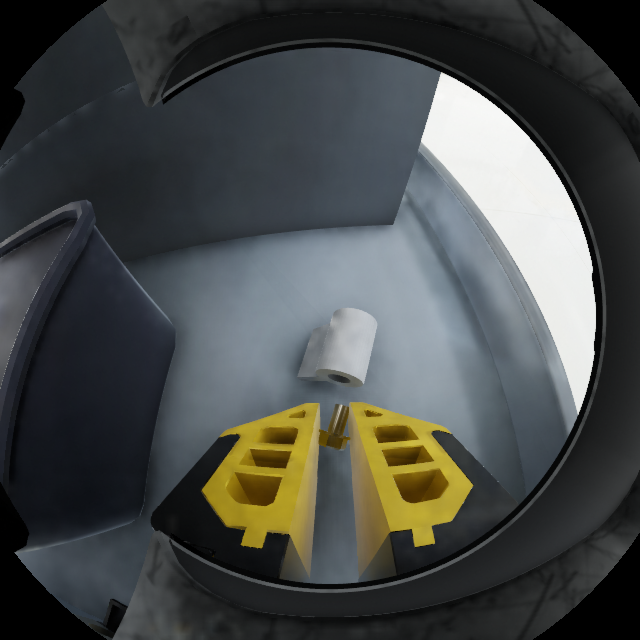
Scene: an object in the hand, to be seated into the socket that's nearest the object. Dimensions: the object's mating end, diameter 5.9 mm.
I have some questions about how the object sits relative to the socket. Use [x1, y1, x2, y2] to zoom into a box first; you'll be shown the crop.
[280, 350, 410, 480]
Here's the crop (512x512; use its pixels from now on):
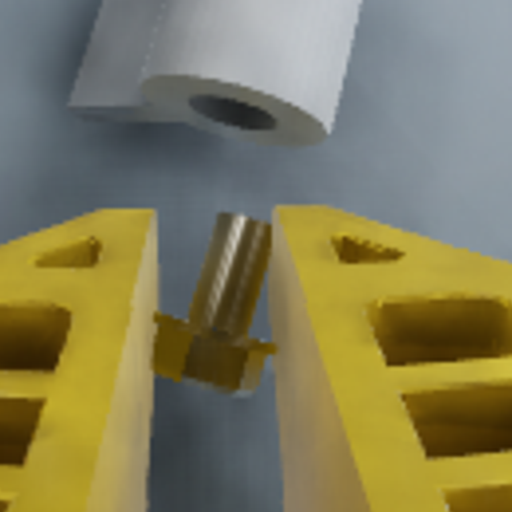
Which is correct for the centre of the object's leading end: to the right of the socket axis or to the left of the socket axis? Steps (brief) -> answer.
Leading end at [247, 220], socket at [232, 113]
Gap along the axis ≈ 10.6 mm
Pushed straight in, it lands at [275, 119]
Its miss has a component of 42.5 px to the right
Scale that way ≈ 9.93 px/mm
Offset = 42.5 / 9.93 = 4.3 mm
So: Right
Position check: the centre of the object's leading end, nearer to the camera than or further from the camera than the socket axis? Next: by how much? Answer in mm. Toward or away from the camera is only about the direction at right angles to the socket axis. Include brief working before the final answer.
Leading end at [247, 220], socket at [232, 113]
Gap along the axis ≈ 10.6 mm
Pushed straight in, it lands at [275, 119]
Its miss has a component of 5.2 px nearer to the camera
Scale that way ≈ 2.77 px/mm
Offset = 5.2 / 2.77 = 1.9 mm
So: 1.9 mm nearer
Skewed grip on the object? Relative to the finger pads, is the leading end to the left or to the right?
Right
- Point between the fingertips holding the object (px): [213, 249]
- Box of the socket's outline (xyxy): [188, 95, 278, 130]
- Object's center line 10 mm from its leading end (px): [219, 318]
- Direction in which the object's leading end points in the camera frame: [0.28, -0.88, 0.37]
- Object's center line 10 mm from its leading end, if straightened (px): [220, 318]
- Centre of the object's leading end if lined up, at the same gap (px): [204, 212]
